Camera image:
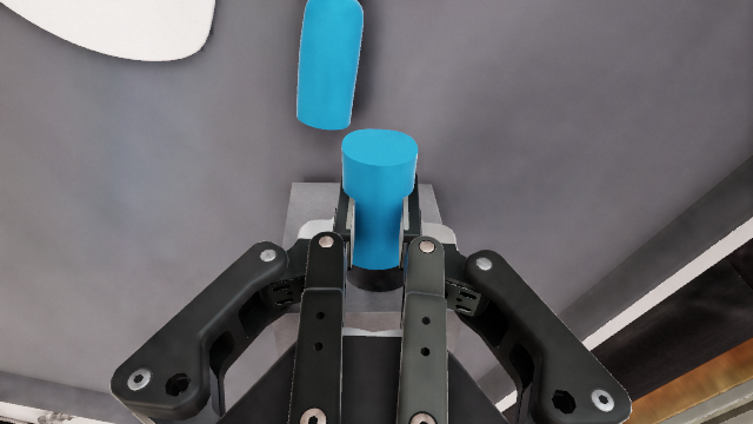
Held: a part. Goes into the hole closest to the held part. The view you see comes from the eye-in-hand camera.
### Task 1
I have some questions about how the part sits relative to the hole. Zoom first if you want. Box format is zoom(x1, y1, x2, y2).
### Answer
zoom(300, 60, 540, 300)
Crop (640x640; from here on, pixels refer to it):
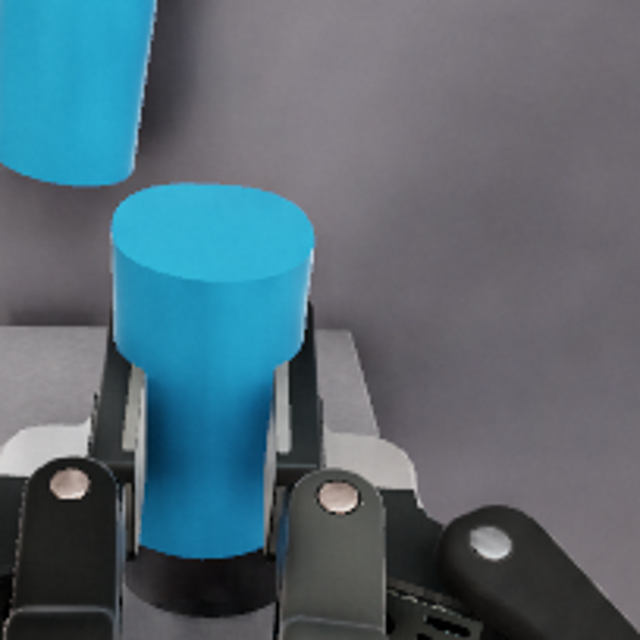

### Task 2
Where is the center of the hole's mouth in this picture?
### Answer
(206, 563)

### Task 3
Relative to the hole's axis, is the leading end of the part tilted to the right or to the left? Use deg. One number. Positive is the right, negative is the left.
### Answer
0

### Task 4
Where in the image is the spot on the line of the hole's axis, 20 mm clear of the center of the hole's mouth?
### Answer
(214, 482)

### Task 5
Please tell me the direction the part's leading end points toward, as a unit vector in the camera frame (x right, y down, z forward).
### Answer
[-0.06, 0.72, 0.69]

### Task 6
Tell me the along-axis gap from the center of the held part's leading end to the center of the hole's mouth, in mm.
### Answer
12 mm

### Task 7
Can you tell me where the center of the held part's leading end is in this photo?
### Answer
(200, 503)

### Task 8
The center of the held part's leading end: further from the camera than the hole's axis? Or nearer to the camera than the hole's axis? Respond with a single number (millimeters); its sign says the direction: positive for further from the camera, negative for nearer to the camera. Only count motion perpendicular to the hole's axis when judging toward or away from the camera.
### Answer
3

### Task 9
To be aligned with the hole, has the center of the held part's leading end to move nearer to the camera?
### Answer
Yes

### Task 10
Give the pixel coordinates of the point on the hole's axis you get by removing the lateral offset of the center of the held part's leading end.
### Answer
(211, 517)

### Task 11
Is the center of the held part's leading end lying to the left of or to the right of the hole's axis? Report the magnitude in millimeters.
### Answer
Left, 2 mm

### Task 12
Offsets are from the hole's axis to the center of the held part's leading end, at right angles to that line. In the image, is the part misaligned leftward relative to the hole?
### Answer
Yes

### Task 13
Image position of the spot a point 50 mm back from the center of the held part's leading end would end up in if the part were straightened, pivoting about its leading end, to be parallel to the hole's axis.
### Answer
(221, 260)

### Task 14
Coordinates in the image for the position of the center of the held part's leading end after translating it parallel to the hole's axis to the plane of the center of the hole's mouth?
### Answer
(197, 548)

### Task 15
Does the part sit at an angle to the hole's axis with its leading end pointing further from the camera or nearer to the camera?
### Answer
Further
